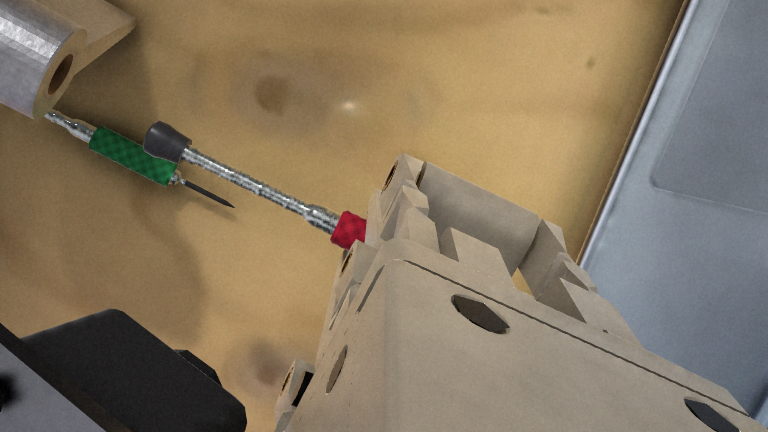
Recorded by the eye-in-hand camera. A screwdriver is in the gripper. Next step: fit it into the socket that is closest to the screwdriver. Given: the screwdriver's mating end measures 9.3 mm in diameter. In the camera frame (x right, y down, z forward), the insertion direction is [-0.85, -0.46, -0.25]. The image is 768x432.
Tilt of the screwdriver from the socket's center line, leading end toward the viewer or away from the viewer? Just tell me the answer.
Away

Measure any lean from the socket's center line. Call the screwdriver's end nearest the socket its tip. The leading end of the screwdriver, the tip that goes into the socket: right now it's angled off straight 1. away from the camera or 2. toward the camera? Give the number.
1

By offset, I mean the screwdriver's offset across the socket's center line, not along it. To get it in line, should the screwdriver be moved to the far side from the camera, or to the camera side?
To the far side from the camera, 7.2 mm.

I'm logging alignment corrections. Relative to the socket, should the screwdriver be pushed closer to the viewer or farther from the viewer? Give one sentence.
It should be pushed farther from the viewer.
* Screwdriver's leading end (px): [150, 135]
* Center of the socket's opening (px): [60, 74]
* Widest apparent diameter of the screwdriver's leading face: 35 px
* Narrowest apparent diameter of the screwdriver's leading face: 10 px
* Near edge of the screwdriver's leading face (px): [145, 132]
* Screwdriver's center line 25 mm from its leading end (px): [237, 177]
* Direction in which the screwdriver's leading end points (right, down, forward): [-0.90, -0.44, -0.06]
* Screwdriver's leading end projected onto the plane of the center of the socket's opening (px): [48, 81]
